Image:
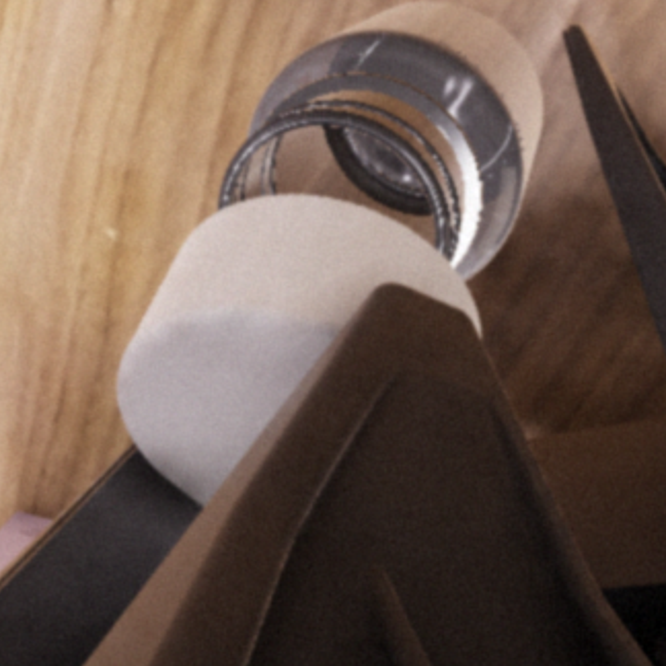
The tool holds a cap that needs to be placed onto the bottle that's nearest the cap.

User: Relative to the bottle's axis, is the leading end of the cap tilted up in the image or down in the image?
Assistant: up
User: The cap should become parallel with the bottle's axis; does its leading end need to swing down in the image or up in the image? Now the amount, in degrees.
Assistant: down, 18°
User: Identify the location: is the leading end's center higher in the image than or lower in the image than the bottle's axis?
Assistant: lower
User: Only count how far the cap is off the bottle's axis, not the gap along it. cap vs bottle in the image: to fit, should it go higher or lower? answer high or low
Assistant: high
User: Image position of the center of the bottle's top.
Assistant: [326, 230]
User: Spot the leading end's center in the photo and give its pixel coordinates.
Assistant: [319, 320]
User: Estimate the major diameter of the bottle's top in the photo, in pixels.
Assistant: 245 px
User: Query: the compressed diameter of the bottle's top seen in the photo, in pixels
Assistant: 219 px
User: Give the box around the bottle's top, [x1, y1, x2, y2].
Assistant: [214, 111, 449, 341]
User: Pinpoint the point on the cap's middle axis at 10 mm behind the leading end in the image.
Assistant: [299, 382]
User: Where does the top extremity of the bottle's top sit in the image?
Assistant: [331, 110]
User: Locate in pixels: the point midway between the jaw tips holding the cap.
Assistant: [282, 380]
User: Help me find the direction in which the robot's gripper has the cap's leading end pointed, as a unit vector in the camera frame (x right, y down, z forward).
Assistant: [0.30, -0.60, 0.74]
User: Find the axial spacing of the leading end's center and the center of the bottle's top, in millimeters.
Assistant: 18 mm
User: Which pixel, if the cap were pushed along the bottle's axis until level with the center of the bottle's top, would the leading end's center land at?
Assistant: [356, 265]
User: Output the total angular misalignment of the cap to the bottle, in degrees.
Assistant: 19°
